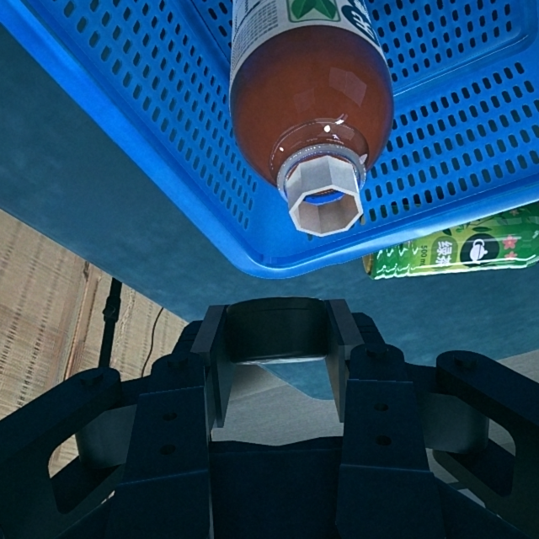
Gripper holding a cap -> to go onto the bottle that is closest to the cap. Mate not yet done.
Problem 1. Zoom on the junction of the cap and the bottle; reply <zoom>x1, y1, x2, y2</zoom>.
<zoom>110, 150, 380, 420</zoom>
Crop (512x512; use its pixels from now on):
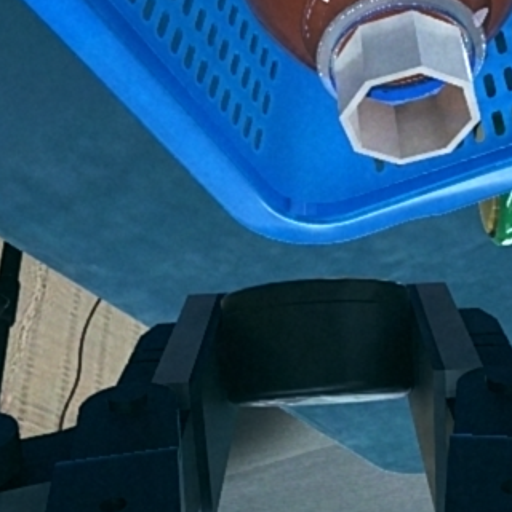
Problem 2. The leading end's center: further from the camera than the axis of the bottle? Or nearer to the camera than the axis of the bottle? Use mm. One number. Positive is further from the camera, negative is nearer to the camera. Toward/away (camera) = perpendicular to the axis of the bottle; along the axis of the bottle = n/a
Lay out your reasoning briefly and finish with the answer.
Leading end at [315, 294], bottle at [410, 118]
Gap along the axis ≈ 31.8 mm
Pushed straight on, it lands at [306, 148]
Its miss has a component of 17.9 px further from the camera
Scale that way ≈ 3.69 px/mm
Offset = 17.9 / 3.69 = 4.9 mm
So: +4.9
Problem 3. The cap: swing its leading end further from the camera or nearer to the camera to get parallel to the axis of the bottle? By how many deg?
22° further
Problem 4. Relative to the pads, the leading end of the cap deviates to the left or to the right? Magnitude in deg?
1° left
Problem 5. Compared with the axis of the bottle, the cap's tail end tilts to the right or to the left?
Left
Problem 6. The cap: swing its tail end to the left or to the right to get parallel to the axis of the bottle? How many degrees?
2° right
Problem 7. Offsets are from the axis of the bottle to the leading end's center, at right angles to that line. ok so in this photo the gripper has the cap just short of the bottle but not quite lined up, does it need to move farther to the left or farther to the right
farther to the right
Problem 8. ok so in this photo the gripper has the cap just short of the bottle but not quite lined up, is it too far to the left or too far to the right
too far to the left
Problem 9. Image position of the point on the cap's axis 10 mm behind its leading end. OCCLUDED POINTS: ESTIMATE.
[318, 356]
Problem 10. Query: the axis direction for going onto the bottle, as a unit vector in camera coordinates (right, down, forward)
[-0.04, -0.81, 0.59]
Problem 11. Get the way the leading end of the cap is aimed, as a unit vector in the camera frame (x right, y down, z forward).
[-0.05, -0.97, 0.24]
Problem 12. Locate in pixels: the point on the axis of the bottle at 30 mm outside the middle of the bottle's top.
[431, 257]
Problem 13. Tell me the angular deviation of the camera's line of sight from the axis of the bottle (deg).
48
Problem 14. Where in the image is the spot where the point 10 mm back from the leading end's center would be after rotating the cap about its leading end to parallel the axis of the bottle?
[318, 348]
